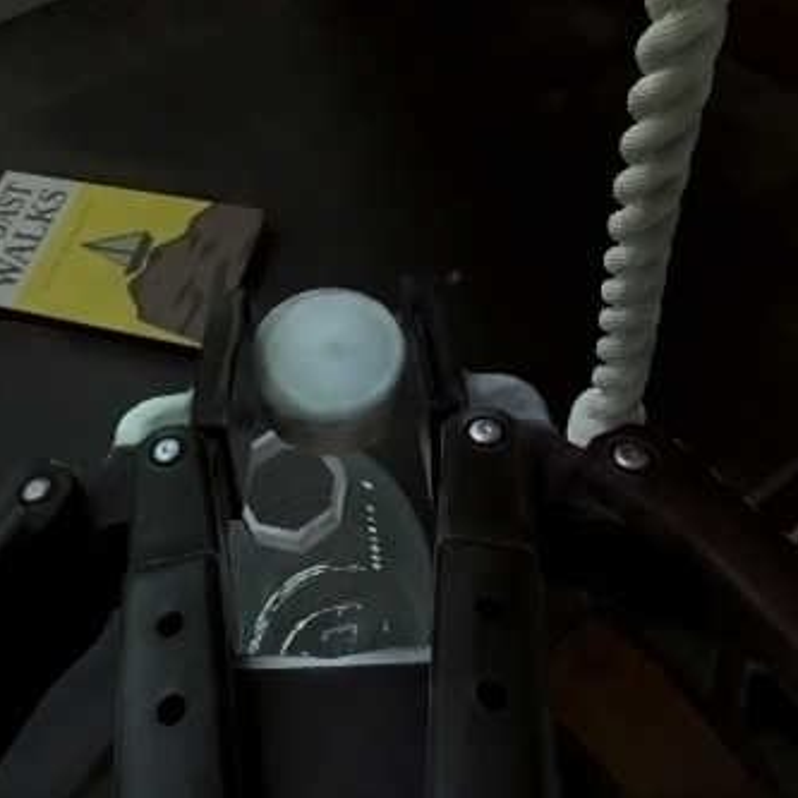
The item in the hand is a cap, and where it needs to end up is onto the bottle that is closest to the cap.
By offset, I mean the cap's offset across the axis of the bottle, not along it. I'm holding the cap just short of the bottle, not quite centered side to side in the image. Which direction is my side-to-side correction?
Leftward.

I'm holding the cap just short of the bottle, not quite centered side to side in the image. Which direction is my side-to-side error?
Rightward.

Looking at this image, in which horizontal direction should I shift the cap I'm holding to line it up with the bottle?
To the left.

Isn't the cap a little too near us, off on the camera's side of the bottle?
No

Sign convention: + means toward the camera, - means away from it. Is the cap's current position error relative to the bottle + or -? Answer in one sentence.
The error is -.

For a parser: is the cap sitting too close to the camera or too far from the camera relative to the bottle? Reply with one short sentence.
It is too far from the camera.

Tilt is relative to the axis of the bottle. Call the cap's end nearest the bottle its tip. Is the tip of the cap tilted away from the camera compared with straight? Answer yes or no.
no
